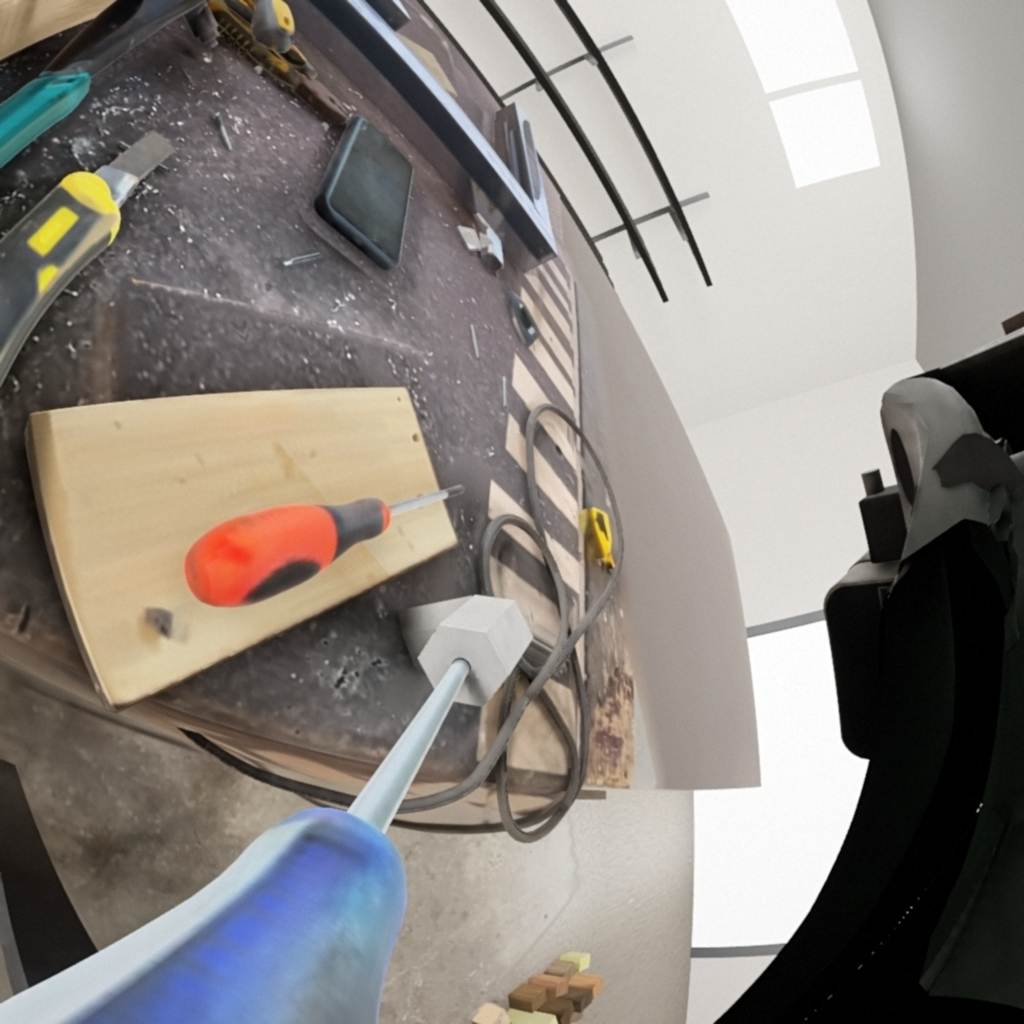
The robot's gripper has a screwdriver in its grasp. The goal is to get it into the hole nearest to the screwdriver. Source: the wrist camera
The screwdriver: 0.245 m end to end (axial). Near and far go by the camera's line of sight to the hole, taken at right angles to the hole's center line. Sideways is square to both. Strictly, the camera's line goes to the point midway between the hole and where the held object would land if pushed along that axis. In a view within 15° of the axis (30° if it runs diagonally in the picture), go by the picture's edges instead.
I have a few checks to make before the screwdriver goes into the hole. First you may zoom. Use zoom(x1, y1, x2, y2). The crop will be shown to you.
zoom(420, 630, 520, 730)
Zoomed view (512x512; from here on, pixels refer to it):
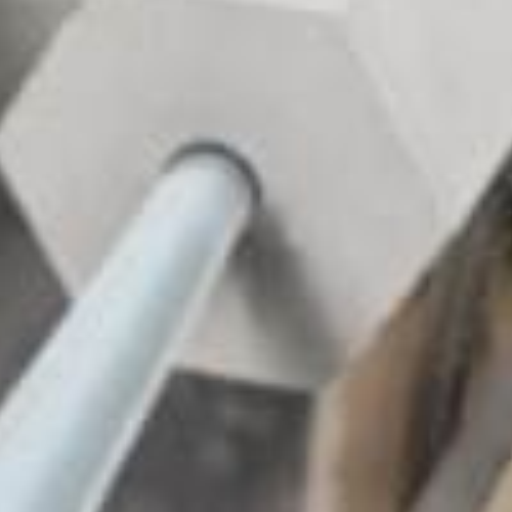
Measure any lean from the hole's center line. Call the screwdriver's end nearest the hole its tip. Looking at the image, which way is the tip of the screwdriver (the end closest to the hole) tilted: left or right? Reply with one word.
left
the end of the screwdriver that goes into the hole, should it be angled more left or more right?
right
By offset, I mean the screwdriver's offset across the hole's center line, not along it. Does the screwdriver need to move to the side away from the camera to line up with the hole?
Yes
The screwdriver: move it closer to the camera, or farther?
Farther
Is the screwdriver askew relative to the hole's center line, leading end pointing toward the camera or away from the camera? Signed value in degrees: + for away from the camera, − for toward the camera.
16
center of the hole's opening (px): (213, 190)
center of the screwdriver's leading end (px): (210, 188)
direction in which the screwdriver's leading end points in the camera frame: [0.03, 0.06, 1.00]
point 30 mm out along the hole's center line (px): (66, 353)
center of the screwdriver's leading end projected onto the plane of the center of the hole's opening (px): (224, 172)
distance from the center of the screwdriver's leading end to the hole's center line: 2 mm
